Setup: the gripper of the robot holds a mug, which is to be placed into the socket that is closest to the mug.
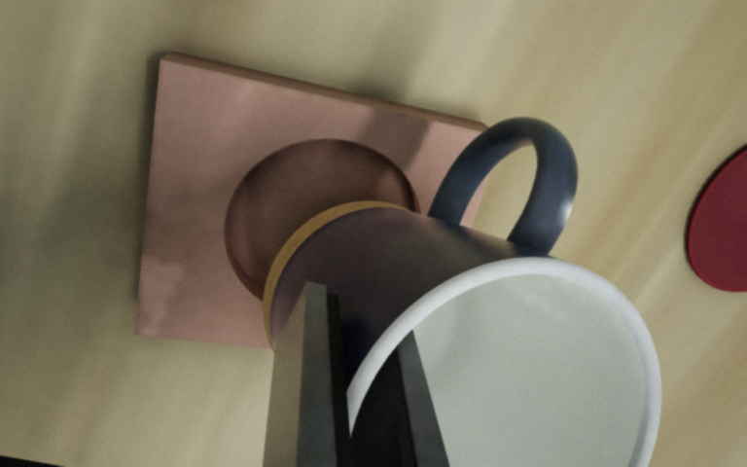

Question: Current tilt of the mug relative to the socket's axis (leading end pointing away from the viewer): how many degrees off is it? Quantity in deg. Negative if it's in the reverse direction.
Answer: 12
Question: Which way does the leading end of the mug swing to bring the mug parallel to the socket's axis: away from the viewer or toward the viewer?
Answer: toward
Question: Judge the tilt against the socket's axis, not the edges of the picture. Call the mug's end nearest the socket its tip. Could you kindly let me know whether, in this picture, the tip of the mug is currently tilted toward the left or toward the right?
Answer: The tip is tilted toward the left.
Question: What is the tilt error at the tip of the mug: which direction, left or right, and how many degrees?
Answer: Left, 12°
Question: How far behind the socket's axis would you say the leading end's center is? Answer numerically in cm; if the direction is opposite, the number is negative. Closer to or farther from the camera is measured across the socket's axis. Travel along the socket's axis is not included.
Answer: 2.12
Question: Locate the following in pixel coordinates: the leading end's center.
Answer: (364, 300)
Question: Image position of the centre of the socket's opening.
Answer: (325, 235)
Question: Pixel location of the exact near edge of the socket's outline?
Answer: (301, 141)
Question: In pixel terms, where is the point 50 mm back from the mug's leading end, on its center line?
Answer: (416, 350)
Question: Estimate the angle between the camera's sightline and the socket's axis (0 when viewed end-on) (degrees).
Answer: 26°
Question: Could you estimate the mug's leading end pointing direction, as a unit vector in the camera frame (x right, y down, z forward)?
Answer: [-0.32, -0.17, 0.93]
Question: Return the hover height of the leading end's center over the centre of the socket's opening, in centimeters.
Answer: 2.00 cm
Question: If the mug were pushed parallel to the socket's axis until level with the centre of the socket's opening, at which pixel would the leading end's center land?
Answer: (357, 275)
